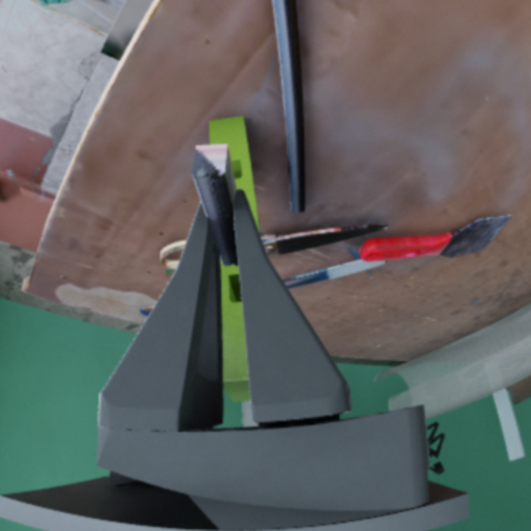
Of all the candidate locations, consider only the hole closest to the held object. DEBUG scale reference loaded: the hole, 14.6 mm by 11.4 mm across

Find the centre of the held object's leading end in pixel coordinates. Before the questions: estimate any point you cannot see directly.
[234, 252]

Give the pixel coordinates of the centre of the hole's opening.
[241, 287]

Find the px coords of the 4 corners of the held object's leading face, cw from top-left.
[224, 240], [246, 240], [245, 266], [221, 265]

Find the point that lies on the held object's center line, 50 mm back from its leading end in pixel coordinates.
[214, 172]

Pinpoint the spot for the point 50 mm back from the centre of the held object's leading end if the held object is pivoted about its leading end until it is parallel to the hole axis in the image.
[213, 166]

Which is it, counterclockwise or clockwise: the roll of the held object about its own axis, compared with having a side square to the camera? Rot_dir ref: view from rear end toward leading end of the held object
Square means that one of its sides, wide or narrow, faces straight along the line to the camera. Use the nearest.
Clockwise

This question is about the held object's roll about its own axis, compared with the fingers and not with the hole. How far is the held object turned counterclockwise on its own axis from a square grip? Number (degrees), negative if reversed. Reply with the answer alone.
-7

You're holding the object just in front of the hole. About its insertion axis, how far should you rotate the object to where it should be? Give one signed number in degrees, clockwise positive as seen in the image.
-8°

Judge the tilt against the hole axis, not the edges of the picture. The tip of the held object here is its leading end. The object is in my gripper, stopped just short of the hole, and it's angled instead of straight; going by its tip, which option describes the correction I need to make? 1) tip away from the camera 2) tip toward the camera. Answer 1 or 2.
2

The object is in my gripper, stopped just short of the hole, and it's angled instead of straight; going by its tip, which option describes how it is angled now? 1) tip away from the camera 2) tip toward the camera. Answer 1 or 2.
1
